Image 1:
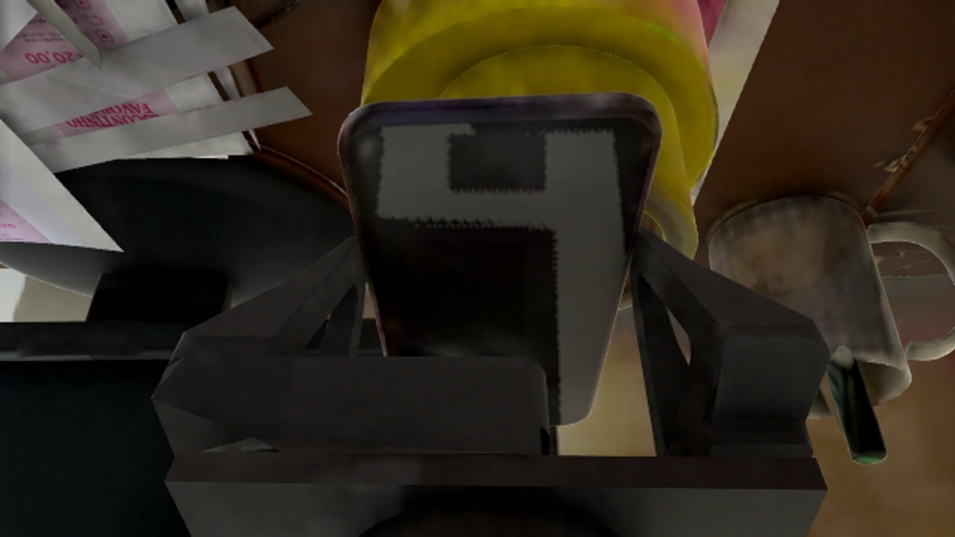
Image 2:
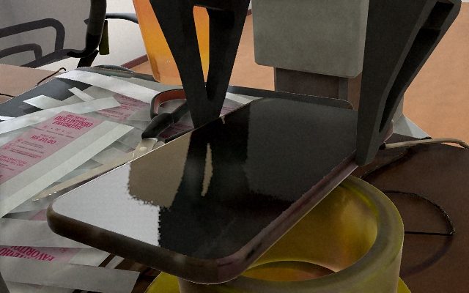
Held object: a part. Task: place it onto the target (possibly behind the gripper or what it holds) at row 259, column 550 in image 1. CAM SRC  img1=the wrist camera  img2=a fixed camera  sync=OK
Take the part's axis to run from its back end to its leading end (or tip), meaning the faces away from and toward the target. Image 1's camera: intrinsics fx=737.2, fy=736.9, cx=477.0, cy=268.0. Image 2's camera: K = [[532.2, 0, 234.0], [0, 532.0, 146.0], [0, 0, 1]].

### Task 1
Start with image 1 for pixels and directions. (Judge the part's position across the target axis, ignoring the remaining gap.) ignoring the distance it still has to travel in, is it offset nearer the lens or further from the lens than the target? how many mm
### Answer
nearer the lens, 6 mm
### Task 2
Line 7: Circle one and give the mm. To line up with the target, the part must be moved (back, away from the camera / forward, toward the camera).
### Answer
Back, away from the camera, 6 mm
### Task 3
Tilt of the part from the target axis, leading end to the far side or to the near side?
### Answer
far side
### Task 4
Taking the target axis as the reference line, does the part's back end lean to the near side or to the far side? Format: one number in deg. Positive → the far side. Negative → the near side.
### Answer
-7
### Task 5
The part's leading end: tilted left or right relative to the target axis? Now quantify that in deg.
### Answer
1 degree left
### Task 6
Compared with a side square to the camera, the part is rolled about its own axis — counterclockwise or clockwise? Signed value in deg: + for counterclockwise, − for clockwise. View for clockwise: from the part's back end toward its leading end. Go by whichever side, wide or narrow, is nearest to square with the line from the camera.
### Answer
0
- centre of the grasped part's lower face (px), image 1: [497, 293]
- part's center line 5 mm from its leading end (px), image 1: [497, 306]
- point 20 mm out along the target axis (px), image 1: [551, 312]
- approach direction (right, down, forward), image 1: [0.02, -0.86, 0.52]
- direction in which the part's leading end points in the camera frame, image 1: [0.02, -0.78, 0.62]
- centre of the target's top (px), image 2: [283, 219]
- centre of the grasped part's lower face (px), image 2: [251, 170]
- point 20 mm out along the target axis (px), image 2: [282, 178]
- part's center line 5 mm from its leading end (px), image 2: [251, 159]
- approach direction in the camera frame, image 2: [0.07, 0.88, 0.47]
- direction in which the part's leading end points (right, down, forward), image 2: [0.00, 0.93, 0.37]
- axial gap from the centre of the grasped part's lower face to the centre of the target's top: 16 mm
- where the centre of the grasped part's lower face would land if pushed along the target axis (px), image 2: [253, 202]
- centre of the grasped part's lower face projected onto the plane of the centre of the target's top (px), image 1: [497, 250]
